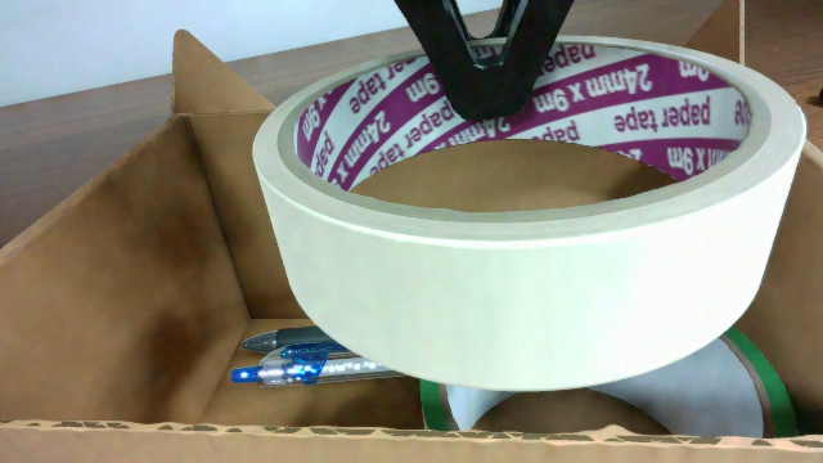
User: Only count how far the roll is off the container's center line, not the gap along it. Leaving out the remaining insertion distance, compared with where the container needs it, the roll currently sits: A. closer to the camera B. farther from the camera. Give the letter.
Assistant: A

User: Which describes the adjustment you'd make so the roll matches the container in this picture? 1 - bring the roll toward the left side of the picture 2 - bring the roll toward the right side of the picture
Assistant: 1

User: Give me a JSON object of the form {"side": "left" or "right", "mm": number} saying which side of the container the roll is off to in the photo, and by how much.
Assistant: {"side": "right", "mm": 18.8}

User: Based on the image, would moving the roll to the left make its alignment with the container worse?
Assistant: No
